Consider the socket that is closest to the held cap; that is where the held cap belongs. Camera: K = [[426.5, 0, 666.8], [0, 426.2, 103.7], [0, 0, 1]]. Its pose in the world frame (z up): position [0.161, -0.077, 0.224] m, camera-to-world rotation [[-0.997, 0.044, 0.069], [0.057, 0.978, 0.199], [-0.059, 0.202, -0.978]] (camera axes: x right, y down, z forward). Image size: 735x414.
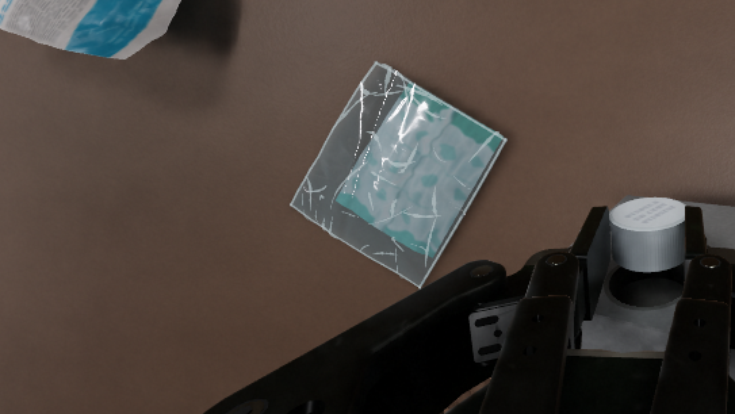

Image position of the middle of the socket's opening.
[649, 279]

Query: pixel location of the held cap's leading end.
[651, 250]

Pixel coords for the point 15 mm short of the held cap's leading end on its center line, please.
[649, 213]

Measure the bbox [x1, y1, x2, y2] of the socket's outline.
[608, 257, 690, 306]

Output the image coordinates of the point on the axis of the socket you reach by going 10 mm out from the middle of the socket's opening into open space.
[647, 255]

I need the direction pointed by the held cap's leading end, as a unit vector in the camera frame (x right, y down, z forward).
[0.04, 0.99, 0.16]

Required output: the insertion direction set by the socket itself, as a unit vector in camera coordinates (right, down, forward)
[0.06, 0.98, 0.20]

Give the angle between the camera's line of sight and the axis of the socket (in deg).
56.4°

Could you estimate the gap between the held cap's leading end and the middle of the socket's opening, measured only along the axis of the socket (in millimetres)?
10.1 mm

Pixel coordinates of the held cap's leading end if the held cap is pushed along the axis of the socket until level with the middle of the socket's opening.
[653, 274]

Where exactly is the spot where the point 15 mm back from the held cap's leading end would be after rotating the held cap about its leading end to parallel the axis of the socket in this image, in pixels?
[649, 214]

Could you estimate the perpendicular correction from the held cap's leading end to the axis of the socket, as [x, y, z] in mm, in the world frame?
[1.1, 0.0, 3.3]

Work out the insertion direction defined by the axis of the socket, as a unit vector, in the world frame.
[0.00, 1.00, 0.00]

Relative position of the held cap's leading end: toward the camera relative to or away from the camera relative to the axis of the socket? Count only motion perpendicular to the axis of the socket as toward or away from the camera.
away

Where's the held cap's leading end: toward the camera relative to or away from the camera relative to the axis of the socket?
away

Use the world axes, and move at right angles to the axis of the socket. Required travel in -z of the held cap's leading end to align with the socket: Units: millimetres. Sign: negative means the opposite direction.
-3.3

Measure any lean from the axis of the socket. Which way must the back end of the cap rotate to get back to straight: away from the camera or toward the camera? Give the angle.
Toward the camera, 2.3°

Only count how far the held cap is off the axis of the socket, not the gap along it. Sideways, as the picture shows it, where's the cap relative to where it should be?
Too far right

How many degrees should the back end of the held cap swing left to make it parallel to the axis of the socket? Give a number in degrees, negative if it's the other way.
0.9
